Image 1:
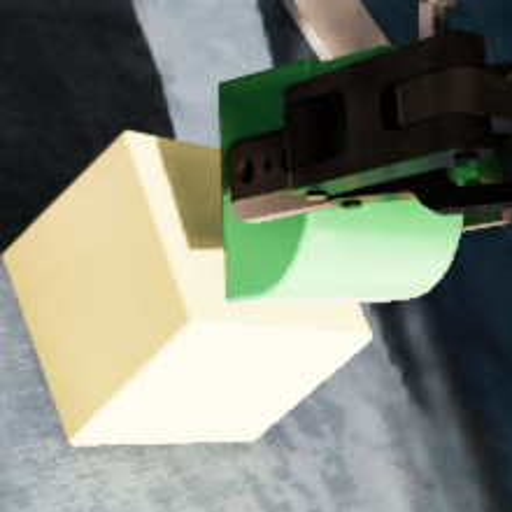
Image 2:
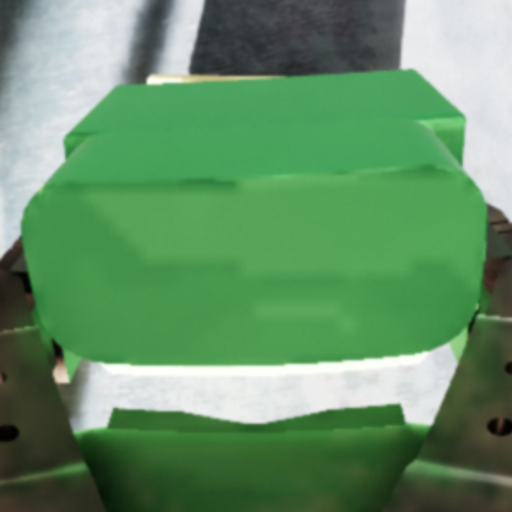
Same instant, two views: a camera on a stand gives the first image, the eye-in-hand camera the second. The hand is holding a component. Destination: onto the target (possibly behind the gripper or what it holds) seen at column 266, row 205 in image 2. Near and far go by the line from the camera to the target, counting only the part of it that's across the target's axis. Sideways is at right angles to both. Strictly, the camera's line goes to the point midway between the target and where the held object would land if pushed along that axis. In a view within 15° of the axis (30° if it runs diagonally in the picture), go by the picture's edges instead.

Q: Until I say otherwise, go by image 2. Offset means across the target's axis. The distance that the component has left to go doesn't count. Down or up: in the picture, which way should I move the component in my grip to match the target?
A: up
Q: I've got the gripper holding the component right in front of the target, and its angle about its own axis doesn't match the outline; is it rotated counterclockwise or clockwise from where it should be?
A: It's rotated 4.1° counterclockwise from where it should be.
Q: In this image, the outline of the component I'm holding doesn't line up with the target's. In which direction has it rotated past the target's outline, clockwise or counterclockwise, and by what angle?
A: Counterclockwise, 4.1°.
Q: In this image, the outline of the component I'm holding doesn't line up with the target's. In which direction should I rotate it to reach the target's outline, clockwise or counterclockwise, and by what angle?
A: Clockwise, 4.1°.
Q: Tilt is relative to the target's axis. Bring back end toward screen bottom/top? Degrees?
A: Toward screen top, 27.8°
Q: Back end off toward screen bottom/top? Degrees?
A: Toward screen bottom, 27.8°
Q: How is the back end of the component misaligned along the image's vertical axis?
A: Tilted down
